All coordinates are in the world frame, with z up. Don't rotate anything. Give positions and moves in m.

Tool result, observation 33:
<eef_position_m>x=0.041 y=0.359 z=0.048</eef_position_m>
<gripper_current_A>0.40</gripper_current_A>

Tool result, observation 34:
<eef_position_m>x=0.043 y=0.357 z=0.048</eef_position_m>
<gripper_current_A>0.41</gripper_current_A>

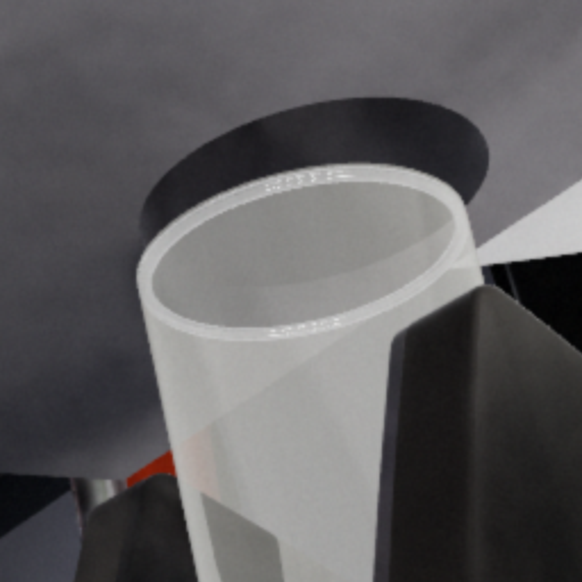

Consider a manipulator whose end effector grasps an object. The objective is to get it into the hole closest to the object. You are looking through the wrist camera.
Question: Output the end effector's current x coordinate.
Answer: 0.043 m
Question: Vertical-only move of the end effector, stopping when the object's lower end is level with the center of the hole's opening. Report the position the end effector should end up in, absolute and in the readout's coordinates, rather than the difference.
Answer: x=0.043 y=0.357 z=0.046
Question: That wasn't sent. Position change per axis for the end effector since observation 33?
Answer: x=0.002 y=-0.002 z=0.000
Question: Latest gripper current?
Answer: 0.41 A
